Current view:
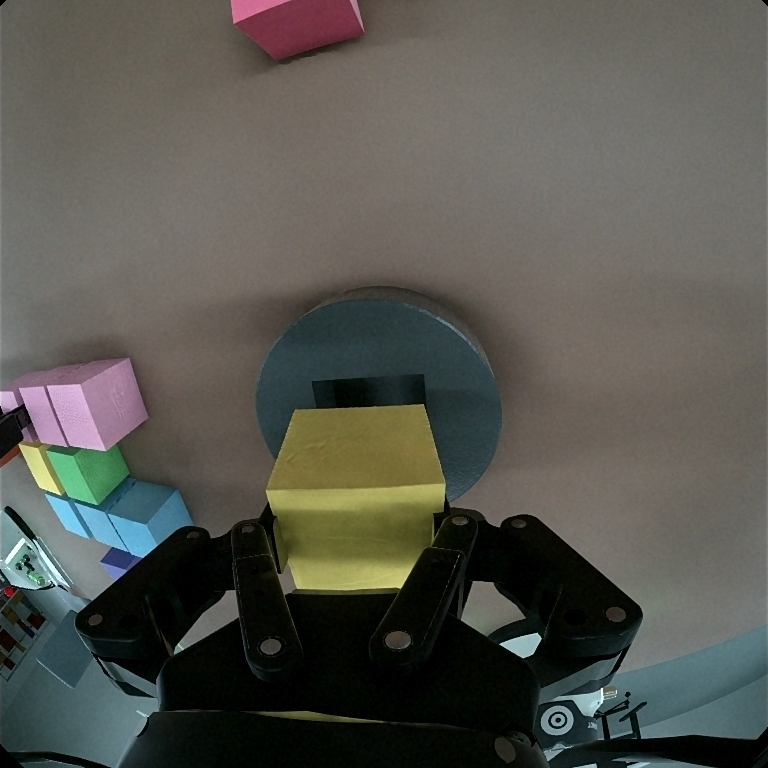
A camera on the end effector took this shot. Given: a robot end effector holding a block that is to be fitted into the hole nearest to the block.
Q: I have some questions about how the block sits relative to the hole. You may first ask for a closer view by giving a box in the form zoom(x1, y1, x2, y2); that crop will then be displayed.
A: zoom(150, 280, 450, 580)
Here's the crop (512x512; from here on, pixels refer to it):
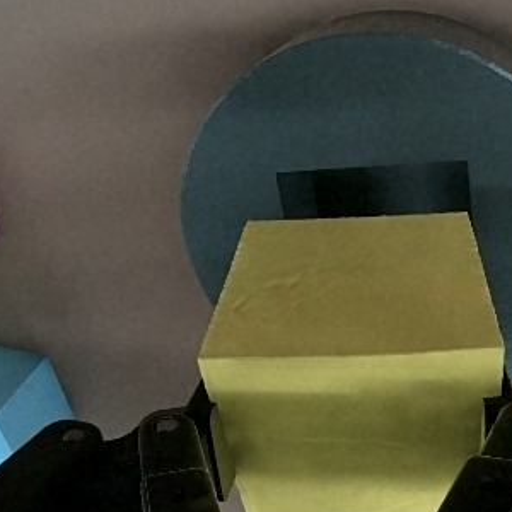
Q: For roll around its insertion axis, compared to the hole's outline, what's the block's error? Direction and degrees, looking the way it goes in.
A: Clockwise 4.6°
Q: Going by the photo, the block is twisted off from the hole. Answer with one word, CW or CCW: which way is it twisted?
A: CW
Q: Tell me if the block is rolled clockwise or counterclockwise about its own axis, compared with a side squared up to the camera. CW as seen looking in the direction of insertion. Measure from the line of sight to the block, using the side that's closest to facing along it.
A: Counterclockwise
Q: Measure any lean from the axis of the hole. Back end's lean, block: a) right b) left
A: a
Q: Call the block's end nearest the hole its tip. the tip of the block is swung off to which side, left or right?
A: left
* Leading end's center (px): (362, 304)
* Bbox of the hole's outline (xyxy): [274, 160, 479, 323]
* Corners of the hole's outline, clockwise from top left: (274, 171), (467, 160), (479, 321), (307, 323)
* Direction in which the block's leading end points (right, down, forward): [-0.03, -0.42, 0.91]
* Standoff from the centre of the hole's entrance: 32 mm
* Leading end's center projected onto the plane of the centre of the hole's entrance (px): (380, 250)
